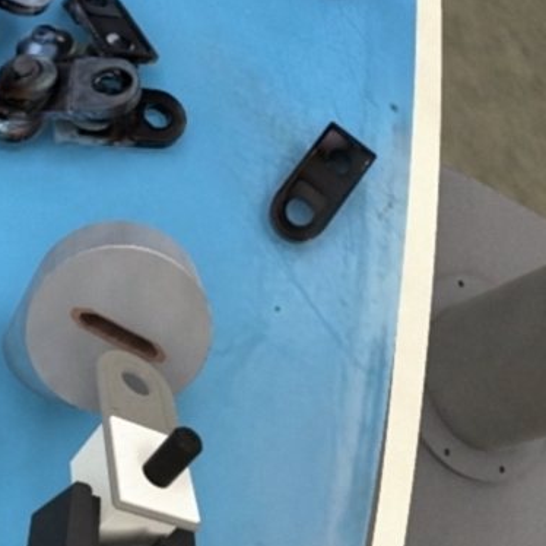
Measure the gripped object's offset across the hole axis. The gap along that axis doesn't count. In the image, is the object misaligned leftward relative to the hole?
No
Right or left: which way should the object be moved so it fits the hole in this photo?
left
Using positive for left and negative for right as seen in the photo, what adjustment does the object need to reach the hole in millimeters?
+2.0 mm
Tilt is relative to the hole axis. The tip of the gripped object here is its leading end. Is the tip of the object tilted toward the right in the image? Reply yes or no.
no
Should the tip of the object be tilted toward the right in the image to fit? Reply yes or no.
yes
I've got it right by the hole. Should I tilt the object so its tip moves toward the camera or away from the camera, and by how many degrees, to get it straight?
Tip away from the camera, 14°
